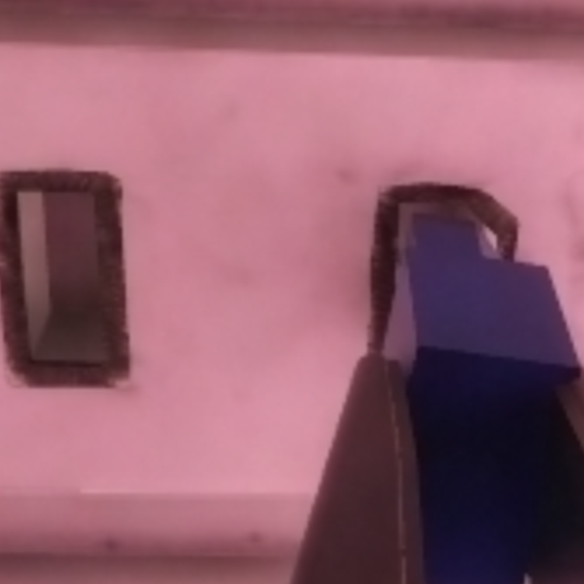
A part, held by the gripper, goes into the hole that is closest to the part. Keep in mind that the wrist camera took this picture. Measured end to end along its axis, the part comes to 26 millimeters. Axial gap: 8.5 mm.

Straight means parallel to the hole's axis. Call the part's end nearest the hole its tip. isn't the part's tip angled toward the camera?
no
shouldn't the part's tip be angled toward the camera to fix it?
yes
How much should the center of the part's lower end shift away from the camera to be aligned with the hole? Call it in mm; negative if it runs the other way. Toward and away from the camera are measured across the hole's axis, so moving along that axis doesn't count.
3.3
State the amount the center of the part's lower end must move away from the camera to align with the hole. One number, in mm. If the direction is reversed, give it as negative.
3.3
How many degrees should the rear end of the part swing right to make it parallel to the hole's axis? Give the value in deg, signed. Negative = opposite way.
-1
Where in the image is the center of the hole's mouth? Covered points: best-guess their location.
(444, 287)
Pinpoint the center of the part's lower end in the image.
(441, 305)
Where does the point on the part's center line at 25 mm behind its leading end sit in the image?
(468, 469)
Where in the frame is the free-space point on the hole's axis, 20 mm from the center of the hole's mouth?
(459, 408)
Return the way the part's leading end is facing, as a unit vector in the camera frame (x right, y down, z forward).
[-0.06, -0.37, 0.93]
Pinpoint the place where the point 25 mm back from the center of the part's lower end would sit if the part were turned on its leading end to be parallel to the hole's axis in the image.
(461, 481)
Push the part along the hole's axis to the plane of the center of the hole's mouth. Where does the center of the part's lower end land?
(436, 259)
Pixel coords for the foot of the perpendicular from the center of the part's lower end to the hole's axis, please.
(450, 334)
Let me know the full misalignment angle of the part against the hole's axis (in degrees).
3°
